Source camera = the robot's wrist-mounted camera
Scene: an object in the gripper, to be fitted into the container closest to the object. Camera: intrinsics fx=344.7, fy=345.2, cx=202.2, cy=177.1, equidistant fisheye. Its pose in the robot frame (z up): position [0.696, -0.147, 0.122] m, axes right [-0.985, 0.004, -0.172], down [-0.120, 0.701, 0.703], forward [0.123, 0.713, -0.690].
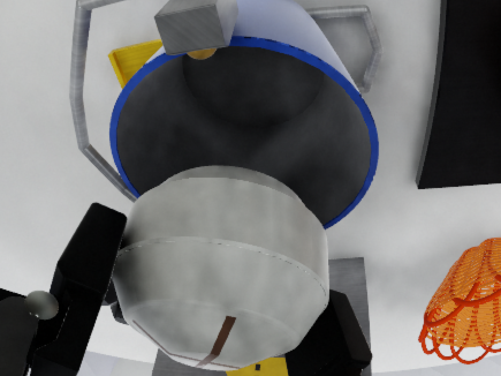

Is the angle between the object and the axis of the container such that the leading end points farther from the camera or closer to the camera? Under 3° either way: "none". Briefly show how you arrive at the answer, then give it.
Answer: If it were straight, the object would be seen about 52° from end-on
It's seen about 54° from end-on
Its rear end leans 54 - 52 = 2° farther from the camera, so its leading end points closer to the camera
So: none
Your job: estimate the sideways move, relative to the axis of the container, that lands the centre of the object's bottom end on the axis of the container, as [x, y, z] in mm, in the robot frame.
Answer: [-1.1, -7.7, 0.0]
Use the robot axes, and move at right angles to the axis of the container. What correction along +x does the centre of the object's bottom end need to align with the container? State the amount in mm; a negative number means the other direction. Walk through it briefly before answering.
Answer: Move right ≈ 0.9 mm, along [-1.00, 0.03, 0.00]
Move farther from the camera ≈ -7.7 mm, along [0.03, 1.00, 0.00]
x: 0.9 × -1.0 + -7.7 × 0.03 = -1.1 mm
So: -1.1
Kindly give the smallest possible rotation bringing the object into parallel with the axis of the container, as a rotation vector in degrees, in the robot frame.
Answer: [1, 0, 0]
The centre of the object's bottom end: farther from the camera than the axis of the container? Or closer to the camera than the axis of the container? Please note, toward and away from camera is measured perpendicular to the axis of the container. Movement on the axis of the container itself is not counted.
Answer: farther
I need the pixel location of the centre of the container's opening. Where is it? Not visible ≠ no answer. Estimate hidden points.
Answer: (240, 168)
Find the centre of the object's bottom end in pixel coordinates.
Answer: (229, 219)
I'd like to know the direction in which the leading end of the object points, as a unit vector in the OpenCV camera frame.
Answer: [0.17, -0.72, 0.67]
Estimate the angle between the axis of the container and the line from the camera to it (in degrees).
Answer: 44
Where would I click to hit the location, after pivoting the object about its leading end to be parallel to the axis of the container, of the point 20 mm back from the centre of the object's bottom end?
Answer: (216, 295)
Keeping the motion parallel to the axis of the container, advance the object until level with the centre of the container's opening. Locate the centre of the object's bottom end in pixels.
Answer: (233, 189)
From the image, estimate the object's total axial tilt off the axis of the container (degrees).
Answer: 1
